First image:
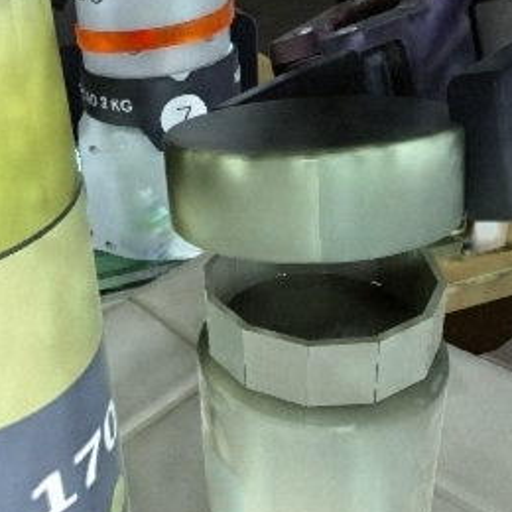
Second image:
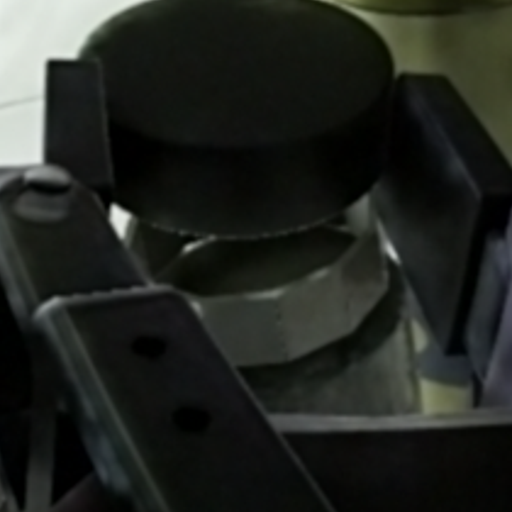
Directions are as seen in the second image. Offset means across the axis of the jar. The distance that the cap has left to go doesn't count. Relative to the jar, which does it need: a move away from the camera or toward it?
toward

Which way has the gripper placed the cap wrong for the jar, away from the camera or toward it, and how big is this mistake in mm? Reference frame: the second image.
Away from the camera, 2 mm.

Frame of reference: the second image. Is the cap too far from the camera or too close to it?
Too far from the camera, by 2 mm.

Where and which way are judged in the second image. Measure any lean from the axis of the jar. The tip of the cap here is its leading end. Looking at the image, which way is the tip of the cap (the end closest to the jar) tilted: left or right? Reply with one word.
left

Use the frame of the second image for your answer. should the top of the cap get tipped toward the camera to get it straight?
no

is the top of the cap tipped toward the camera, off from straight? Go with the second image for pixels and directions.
yes
